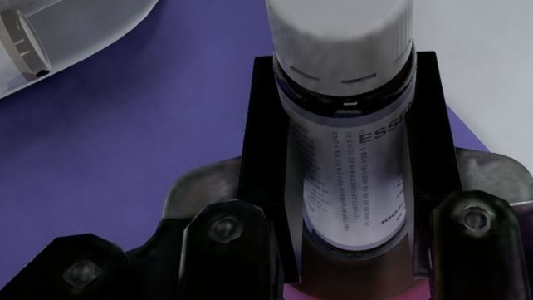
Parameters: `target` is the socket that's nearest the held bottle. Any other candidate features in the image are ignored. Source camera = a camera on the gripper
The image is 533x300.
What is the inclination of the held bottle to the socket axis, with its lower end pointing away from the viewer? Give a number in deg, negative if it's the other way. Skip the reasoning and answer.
-1
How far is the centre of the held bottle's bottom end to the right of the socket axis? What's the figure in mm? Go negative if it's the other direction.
+0.1
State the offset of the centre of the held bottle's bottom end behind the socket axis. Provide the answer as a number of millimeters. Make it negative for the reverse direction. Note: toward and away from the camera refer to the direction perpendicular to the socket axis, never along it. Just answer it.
-2.9
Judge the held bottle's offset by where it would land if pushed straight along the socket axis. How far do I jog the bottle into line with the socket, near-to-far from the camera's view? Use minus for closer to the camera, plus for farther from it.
+2.9 mm
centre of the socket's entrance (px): x=356, y=202
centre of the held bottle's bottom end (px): x=357, y=210
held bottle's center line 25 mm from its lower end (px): x=353, y=159
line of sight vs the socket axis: 25 degrees
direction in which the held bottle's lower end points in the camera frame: [0.02, 0.50, 0.87]
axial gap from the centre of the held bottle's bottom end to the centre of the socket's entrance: 1.5 mm
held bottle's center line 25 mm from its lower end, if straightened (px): x=353, y=160
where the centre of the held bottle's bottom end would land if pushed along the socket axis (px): x=357, y=213
